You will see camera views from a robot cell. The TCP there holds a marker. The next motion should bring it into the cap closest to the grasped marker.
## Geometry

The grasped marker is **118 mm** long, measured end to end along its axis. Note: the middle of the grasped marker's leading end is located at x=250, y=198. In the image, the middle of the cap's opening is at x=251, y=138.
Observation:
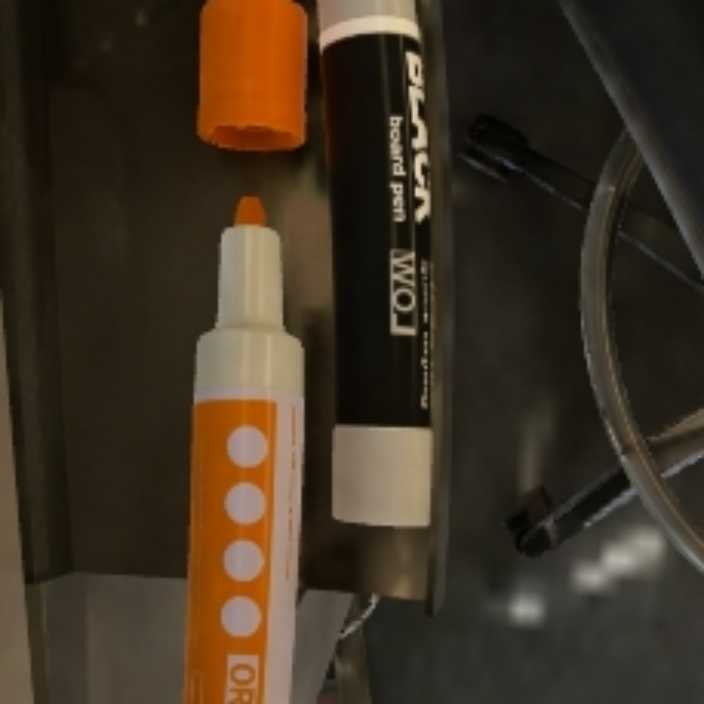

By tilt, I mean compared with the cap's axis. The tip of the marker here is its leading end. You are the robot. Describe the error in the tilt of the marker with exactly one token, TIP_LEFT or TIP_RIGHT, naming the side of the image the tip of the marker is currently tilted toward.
TIP_LEFT
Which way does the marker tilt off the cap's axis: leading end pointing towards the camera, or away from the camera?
away
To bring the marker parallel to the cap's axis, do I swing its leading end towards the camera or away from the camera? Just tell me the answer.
towards
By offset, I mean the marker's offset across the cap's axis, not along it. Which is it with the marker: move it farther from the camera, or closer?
Move it farther from the camera, 7 mm.
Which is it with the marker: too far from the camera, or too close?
Too close to the camera, 7 mm.
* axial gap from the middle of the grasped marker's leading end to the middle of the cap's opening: 1.2 cm
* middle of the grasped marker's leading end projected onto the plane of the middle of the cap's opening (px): x=252, y=128
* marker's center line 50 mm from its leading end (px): x=246, y=495
